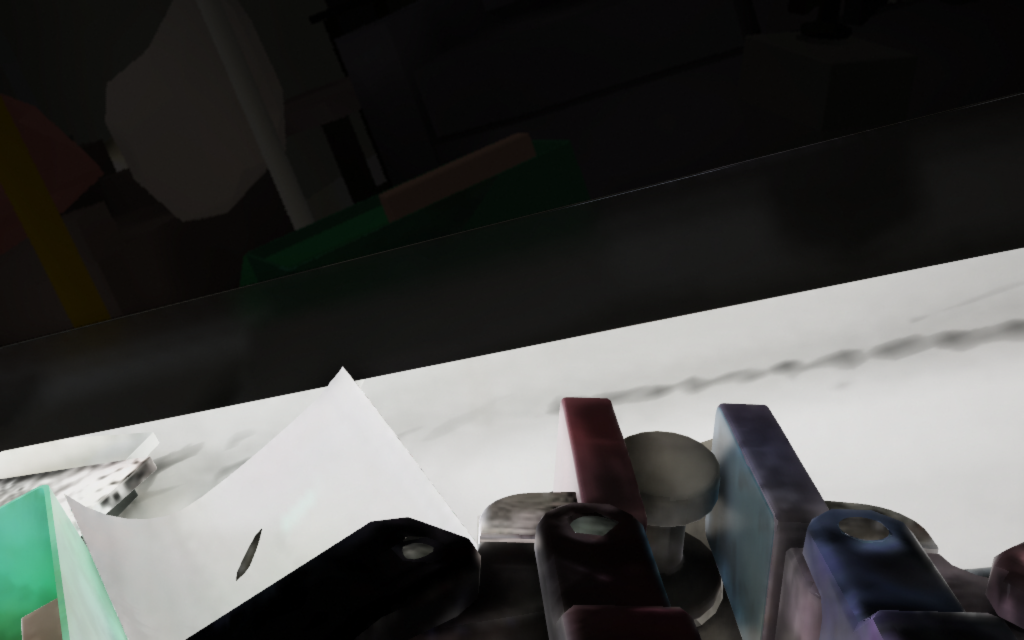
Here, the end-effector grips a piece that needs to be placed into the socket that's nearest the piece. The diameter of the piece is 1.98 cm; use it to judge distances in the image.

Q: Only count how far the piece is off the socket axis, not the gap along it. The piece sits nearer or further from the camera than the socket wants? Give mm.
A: Nearer, 1.7 mm.
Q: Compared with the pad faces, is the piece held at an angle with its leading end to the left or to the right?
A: right
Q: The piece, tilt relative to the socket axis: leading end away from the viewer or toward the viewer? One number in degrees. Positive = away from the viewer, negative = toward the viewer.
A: -1
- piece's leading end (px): (652, 581)
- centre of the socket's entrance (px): (650, 581)
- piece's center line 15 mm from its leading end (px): (659, 502)
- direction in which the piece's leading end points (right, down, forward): [-0.01, 0.86, 0.50]
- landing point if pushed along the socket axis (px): (651, 589)
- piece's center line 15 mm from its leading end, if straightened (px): (659, 502)
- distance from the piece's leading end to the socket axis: 1.7 mm
